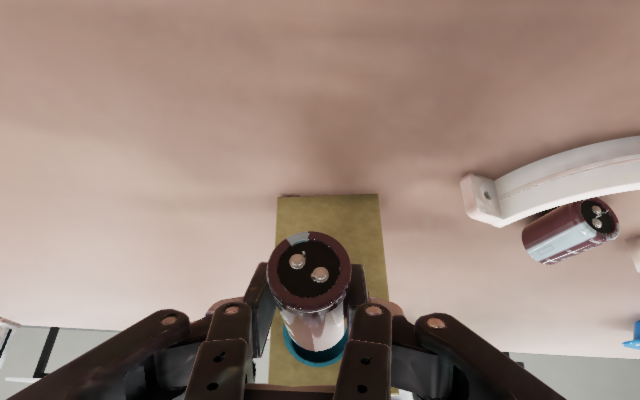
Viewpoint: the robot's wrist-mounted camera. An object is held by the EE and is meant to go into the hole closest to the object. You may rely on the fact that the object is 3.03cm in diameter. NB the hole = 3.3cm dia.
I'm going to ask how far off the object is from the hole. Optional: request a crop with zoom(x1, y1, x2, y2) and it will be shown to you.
zoom(250, 240, 410, 400)
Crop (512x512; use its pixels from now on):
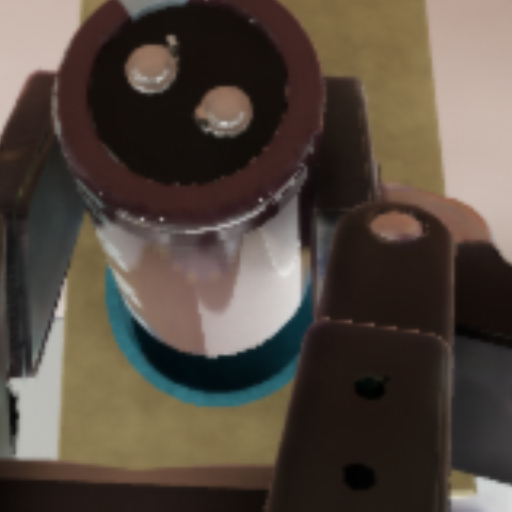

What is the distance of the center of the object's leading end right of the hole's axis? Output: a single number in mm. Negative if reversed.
-0.1
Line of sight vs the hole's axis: 10 degrees
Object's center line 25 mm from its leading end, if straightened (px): (203, 214)

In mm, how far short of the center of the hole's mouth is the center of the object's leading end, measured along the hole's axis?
Unclear from nearly end-on: roughly 0 to 20 mm. A side view would settle it.

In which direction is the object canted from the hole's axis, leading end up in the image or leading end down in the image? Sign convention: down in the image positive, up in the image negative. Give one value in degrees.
+6

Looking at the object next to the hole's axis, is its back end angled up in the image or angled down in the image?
Up

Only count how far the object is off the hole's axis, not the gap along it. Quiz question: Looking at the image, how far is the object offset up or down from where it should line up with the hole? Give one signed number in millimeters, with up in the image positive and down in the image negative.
+1.9 mm
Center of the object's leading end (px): (214, 252)
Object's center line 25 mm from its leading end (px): (205, 196)
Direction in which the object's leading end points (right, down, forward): [0.04, 0.57, 0.82]
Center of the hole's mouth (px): (219, 281)

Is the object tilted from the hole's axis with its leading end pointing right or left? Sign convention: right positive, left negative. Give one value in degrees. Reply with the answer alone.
0
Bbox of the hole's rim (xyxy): [117, 179, 321, 393]
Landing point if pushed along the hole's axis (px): (218, 269)
